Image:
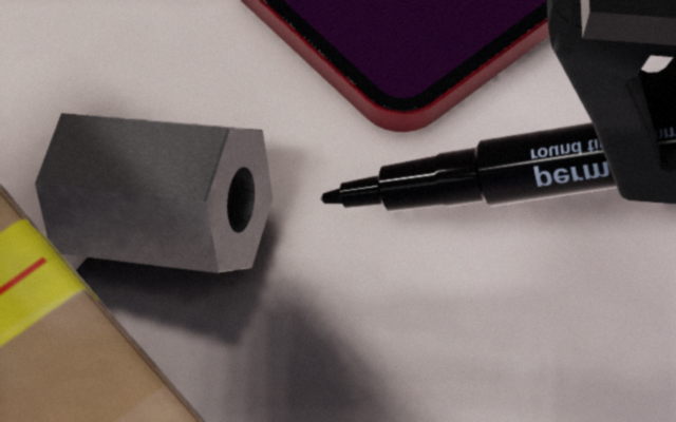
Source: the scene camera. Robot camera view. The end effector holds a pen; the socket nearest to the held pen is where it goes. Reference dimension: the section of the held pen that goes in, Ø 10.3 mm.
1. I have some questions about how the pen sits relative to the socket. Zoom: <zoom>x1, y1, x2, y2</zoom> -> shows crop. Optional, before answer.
<zoom>170, 50, 530, 410</zoom>
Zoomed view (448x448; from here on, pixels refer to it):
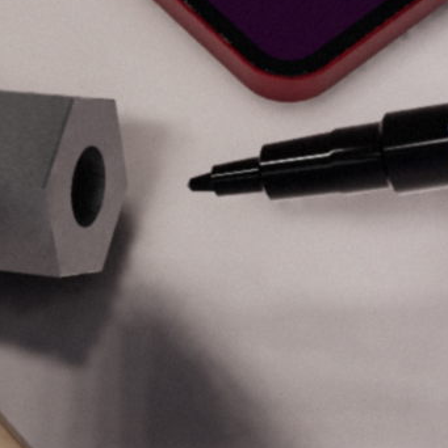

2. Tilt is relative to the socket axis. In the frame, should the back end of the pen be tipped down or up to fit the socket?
down

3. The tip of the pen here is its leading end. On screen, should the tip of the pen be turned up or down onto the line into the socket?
up

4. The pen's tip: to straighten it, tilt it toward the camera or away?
Away, by 4°.

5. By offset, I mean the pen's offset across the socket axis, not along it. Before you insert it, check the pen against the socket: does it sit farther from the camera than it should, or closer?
Closer

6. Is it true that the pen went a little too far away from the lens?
No

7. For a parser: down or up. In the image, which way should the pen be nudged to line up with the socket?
down

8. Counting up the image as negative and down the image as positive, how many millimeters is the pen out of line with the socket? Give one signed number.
-1.9 mm
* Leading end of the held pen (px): (186, 185)
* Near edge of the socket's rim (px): (71, 185)
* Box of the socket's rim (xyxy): [71, 146, 105, 227]
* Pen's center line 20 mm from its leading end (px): (296, 168)
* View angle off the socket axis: 66°
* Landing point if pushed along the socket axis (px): (82, 175)
